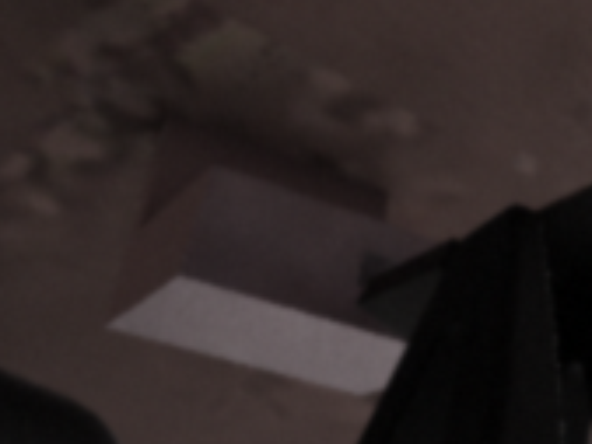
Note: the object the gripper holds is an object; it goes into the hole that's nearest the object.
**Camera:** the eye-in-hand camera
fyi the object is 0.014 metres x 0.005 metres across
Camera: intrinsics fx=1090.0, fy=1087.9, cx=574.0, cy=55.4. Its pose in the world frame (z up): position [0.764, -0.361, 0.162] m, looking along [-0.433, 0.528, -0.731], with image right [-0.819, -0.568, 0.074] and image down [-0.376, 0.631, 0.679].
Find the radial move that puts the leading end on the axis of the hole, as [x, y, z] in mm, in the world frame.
[-2.3, -2.8, -7.4]
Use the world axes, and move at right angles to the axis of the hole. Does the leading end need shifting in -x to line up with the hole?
yes
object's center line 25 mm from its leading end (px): (471, 285)
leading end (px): (395, 316)
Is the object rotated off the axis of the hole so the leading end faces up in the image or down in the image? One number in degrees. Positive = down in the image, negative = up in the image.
1
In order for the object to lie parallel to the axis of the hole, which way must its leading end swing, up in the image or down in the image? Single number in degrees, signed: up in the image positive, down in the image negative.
1
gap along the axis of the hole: 6.4 mm
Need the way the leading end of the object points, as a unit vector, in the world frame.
[-0.01, 0.94, -0.35]
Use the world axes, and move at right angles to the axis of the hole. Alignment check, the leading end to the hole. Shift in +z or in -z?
-z
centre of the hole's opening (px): (401, 280)
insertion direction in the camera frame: [-0.56, 0.35, 0.75]
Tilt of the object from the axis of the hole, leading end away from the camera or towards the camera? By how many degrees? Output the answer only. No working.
0°
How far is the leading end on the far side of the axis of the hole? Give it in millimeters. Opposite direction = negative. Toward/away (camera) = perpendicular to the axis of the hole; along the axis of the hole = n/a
-6.5
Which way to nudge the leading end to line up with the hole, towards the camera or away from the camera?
away
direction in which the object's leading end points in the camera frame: [-0.55, 0.36, 0.76]
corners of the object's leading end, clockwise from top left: (367, 279), (437, 326), (423, 354), (352, 306)
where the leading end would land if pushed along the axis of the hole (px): (378, 323)
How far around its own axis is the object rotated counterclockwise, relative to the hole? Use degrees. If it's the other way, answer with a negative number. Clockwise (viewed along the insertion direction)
-17
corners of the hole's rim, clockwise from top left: (365, 250), (444, 276), (437, 310), (356, 285)
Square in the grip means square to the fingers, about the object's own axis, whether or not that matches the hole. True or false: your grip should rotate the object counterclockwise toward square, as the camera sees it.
True
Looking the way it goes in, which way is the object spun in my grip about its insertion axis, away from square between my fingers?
Clockwise
